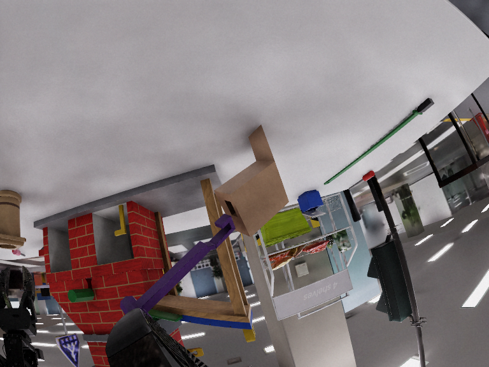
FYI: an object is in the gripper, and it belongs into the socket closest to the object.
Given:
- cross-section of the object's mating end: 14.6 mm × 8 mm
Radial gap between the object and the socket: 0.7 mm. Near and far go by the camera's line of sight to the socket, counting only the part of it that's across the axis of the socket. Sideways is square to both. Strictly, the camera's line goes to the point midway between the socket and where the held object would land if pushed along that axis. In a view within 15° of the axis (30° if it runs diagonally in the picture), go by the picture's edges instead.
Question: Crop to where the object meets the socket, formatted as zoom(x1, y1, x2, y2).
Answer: zoom(170, 170, 270, 270)
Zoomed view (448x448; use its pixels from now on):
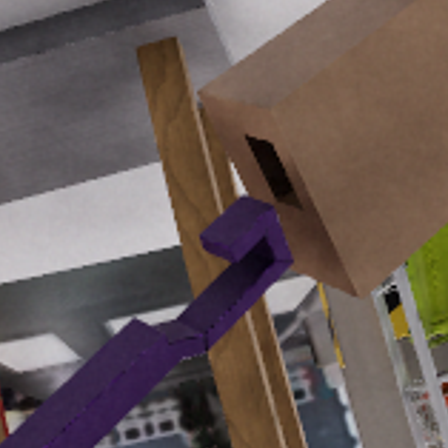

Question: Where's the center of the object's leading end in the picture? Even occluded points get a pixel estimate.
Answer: (269, 227)

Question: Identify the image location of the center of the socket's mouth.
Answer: (274, 172)

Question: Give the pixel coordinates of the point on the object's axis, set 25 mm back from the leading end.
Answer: (177, 318)

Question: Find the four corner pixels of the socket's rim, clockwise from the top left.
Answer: (243, 134), (271, 142), (304, 210), (276, 201)

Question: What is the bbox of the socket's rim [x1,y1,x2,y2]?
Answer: [243, 134, 304, 210]

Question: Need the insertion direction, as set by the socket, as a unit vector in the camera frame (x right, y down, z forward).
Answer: [0.70, -0.52, 0.49]

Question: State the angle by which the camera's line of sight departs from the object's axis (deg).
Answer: 63

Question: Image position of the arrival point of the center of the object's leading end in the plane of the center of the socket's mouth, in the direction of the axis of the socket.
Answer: (303, 200)

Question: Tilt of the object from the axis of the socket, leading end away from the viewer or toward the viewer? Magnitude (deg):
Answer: 6° away

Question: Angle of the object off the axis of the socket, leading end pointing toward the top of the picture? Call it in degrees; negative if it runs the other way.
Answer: +5

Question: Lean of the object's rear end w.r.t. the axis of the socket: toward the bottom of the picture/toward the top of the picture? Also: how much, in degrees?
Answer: 5° down
